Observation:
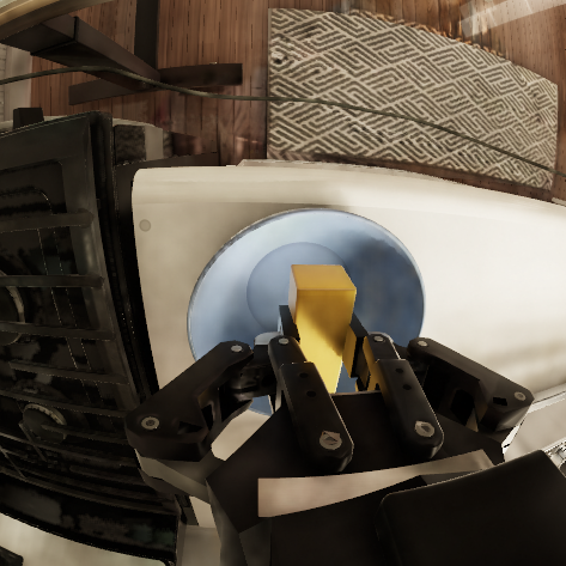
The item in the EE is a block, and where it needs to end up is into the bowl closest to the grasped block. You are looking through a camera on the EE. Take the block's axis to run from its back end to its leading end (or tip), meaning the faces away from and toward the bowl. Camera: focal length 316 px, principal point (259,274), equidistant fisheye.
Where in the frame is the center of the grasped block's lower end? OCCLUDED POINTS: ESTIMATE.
(309,330)
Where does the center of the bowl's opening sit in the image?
(313,335)
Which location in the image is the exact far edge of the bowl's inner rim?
(334,411)
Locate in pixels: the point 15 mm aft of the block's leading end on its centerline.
(313,346)
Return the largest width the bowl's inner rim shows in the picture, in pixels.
236 px
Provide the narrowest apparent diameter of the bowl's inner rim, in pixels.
198 px
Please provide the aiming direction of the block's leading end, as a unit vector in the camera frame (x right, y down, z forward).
[-0.02, -0.42, 0.91]
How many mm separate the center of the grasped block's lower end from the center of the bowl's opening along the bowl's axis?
25.2 mm
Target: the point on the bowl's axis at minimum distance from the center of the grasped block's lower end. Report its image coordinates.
(319,358)
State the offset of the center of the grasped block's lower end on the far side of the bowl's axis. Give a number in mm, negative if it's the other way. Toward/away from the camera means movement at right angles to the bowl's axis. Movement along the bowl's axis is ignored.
-22.6
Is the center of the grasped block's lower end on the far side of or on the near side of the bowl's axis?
Near side
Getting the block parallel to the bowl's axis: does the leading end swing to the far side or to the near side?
Far side
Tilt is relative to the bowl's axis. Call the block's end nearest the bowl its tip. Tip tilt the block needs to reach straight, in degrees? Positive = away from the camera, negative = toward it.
+2.0°
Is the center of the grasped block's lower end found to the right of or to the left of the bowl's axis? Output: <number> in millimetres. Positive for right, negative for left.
-1.4
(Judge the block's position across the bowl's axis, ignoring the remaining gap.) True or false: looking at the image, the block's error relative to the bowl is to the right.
False
